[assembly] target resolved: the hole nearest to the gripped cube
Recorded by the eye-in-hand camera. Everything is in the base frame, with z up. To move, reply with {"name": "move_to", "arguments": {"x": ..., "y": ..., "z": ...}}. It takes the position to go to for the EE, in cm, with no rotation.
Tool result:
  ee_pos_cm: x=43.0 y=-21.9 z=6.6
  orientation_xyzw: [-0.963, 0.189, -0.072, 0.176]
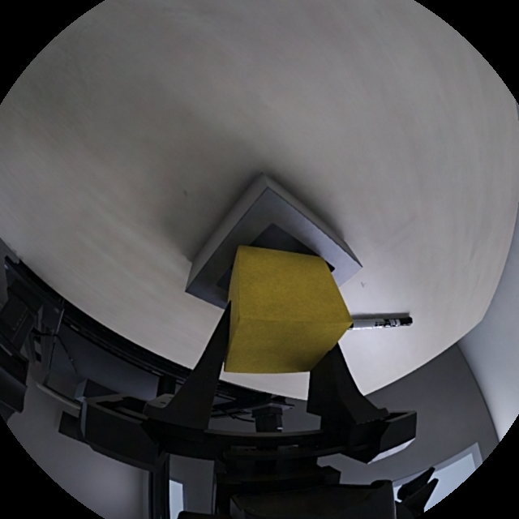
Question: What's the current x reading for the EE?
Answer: 43.0 cm
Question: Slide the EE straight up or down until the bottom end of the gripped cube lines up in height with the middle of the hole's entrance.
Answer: {"name": "move_to", "arguments": {"x": 43.0, "y": -21.9, "z": 6.5}}
